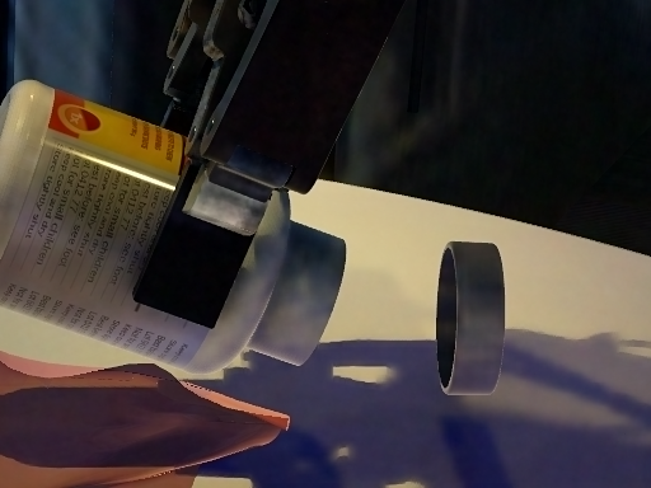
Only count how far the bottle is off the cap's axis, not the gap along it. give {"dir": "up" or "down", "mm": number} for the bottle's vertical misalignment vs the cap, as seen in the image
{"dir": "up", "mm": 3.3}
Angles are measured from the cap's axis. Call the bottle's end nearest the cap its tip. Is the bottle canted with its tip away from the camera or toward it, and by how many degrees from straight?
Tip away from the camera, 8°
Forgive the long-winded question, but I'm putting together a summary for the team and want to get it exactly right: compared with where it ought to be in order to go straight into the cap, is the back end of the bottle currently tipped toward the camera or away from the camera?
Toward
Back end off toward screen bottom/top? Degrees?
Toward screen top, 18°
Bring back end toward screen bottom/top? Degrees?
Toward screen bottom, 18°
